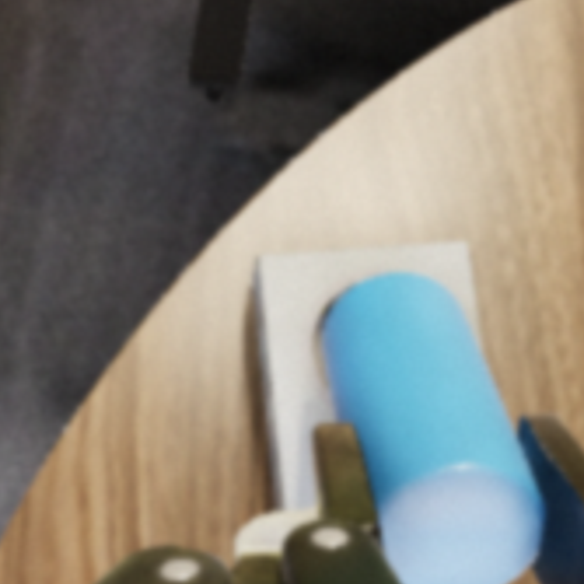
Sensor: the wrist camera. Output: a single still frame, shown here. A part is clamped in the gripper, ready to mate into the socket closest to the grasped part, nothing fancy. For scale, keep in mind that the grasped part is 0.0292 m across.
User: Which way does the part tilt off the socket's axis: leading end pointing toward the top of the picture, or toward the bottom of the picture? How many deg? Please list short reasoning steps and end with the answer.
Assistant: Leading end at [394, 335]
50 mm back along its center line: [443, 499]
If it were straight, that would be at [454, 267]
The difference has a component of 219.5 px toward the bottom of the picture
At about 6.42 px/mm, that's 219.5 / 6.42 = 34.2 mm
Its tail end leans asin(34.2 / 50) = 43° that way, so its leading end points toward the top of the picture
Answer: Up, 43 deg
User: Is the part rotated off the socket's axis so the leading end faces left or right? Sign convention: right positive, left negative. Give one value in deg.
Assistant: -1
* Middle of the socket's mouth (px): [382, 347]
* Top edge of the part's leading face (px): [403, 270]
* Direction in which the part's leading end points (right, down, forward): [-0.06, -0.61, 0.79]
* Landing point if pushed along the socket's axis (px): [381, 349]
